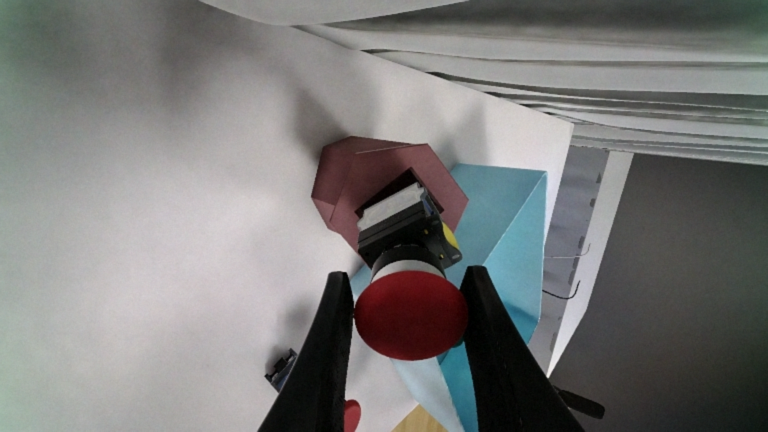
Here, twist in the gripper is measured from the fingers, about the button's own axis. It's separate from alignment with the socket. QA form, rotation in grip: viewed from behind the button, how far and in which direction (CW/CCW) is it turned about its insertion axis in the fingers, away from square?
27° CCW
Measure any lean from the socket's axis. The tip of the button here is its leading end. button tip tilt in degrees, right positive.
4
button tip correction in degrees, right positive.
-4
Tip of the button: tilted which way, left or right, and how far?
4° to the right
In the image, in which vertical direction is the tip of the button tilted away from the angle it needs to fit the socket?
Up
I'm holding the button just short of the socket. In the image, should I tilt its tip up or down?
Down
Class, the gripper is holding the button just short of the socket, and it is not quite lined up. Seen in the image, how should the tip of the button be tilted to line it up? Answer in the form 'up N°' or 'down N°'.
down 16°
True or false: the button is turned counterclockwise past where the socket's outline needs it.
False
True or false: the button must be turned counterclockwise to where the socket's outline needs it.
True
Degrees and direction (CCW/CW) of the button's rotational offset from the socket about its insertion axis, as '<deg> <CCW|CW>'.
7 CW
